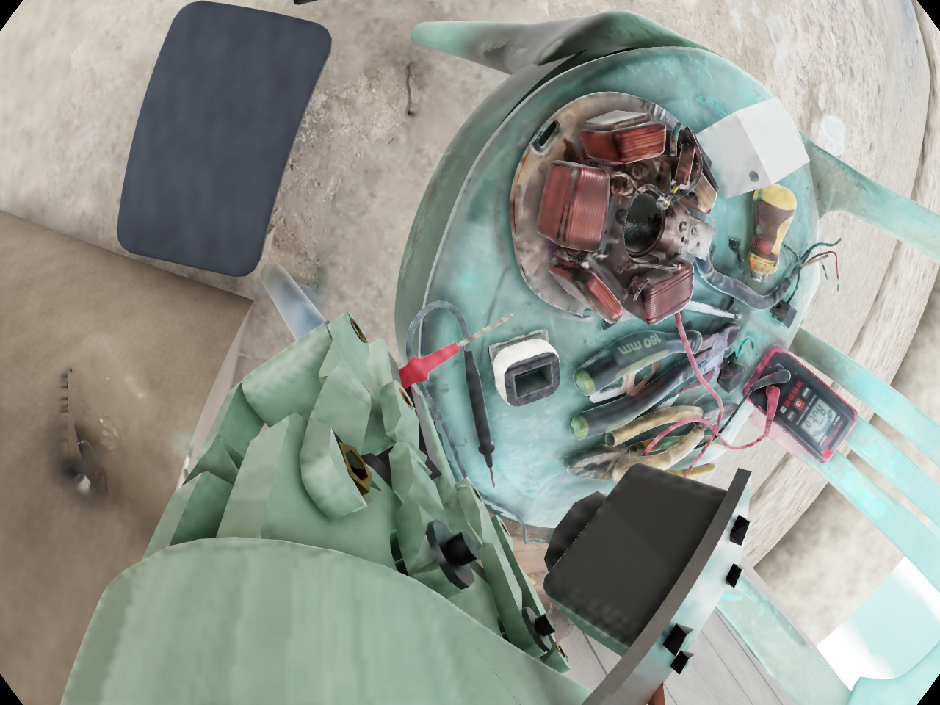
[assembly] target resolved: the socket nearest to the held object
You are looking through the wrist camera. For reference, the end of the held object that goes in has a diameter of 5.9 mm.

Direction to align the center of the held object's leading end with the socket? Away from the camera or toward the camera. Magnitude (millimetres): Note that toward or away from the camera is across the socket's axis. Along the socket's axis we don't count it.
Away, 6 mm
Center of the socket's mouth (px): x=754, y=176
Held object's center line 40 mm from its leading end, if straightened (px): x=420, y=369

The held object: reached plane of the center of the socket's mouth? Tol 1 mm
No
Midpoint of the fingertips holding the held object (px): x=380, y=389
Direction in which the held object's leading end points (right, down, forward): [0.86, -0.51, 0.00]

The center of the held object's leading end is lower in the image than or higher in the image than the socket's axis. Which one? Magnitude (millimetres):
Higher, 1 mm
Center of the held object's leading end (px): x=514, y=313
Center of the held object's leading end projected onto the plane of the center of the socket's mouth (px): x=760, y=170
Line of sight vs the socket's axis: 40 deg

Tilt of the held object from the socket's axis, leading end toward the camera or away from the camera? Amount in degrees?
Toward, 1 deg

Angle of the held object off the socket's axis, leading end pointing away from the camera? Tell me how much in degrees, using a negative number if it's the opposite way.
-1
